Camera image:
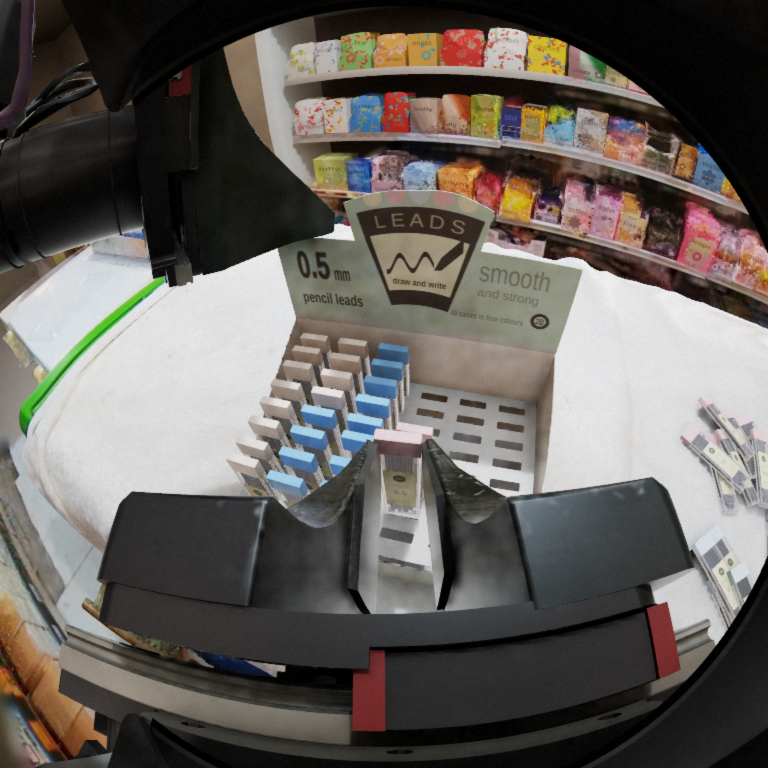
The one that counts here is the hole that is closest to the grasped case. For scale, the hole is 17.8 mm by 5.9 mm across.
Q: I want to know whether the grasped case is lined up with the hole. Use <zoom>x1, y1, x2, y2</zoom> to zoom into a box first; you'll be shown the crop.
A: <zoom>360, 440, 460, 540</zoom>
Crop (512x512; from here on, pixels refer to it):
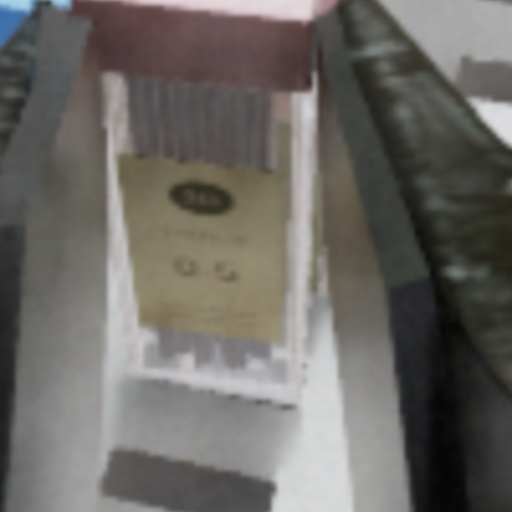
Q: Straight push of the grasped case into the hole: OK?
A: No. Roll the grasped case 5.5° clockwise, as seen from its top. Then guide it straight in.
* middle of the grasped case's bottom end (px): [217, 366]
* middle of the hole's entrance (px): [222, 369]
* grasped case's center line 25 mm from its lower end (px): [211, 265]
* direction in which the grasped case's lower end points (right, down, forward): [0.06, 0.66, 0.75]
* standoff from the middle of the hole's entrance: 1.1 mm
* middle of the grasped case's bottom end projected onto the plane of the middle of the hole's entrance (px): [217, 370]
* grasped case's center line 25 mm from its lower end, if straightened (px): [212, 258]
